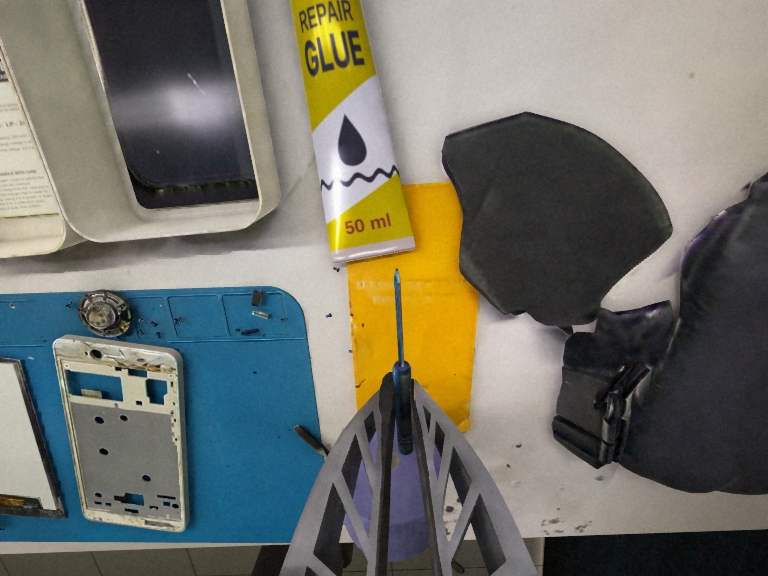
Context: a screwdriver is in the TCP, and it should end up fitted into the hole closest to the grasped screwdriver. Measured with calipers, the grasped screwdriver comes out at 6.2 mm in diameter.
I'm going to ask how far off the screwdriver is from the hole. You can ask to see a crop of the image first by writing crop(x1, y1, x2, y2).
crop(340, 400, 470, 530)
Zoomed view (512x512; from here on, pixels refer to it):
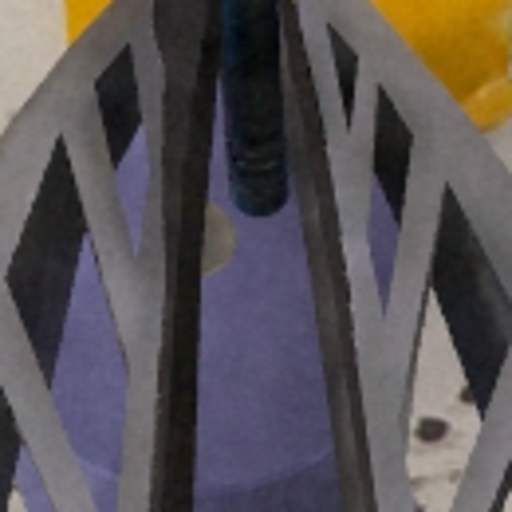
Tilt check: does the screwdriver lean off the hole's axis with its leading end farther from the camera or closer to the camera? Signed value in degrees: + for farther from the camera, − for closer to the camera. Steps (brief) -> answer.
Leading end at [259, 192]
20 mm back along its center line: [252, 61]
If it were straight, that would be at [256, 69]
The difference has a component of 8.7 px farther from the camera
At about 9.5 px/mm, that's 8.7 / 9.5 = 0.9 mm
Its back end leans asin(0.9 / 20) = 3° that way, so its leading end points closer to the camera
Answer: -3
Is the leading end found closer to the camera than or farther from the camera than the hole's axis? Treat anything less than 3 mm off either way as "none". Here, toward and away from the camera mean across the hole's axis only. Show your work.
Leading end at [259, 192], hole at [196, 239]
Gap along the axis ≈ 15.4 mm
Pushed straight in, it lands at [261, 273]
Its miss has a component of 37.1 px closer to the camera
Scale that way ≈ 9.17 px/mm
Offset = 37.1 / 9.17 = 4.0 mm
Answer: closer
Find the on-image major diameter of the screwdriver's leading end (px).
62 px
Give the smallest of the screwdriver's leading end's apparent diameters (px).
57 px
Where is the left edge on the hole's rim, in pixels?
[161, 240]
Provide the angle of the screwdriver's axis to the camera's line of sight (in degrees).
33°
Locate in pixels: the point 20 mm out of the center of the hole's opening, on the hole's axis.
[188, 131]
